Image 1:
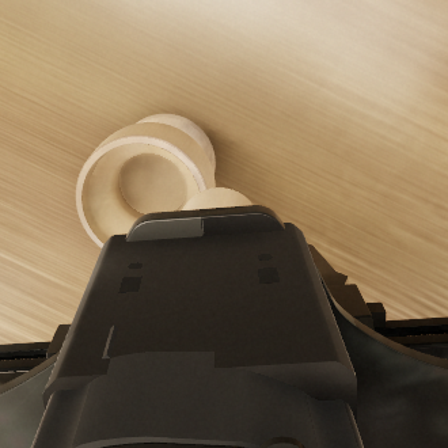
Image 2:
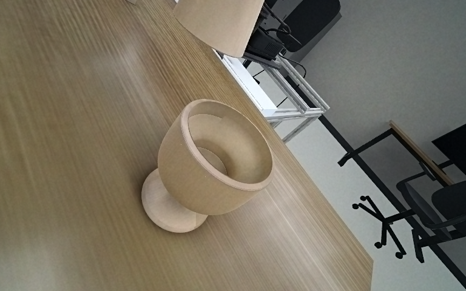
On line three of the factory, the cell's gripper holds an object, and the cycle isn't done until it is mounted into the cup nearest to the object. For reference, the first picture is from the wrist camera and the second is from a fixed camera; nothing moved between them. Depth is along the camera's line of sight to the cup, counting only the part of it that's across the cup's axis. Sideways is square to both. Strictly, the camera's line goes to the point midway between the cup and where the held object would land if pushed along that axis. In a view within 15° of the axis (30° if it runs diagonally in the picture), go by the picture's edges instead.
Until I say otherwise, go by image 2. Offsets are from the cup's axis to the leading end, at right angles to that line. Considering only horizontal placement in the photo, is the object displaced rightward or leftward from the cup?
It's displaced leftward.
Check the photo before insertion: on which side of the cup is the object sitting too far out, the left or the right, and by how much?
The left, 29.5 mm
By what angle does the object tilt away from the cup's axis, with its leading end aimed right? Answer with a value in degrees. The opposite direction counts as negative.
4
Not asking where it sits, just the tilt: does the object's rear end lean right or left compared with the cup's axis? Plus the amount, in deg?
4° left
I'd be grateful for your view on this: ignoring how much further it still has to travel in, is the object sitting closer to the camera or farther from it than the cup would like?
farther
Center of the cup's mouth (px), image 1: [141, 202]
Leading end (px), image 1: [219, 226]
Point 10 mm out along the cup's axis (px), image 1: [135, 212]
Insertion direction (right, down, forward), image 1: [0.12, -0.36, 0.92]
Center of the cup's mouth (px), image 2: [233, 138]
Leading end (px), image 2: [210, 34]
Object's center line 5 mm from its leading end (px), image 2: [217, 19]
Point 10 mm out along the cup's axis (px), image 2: [248, 123]
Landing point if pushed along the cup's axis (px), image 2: [177, 93]
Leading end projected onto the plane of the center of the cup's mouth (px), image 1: [225, 200]
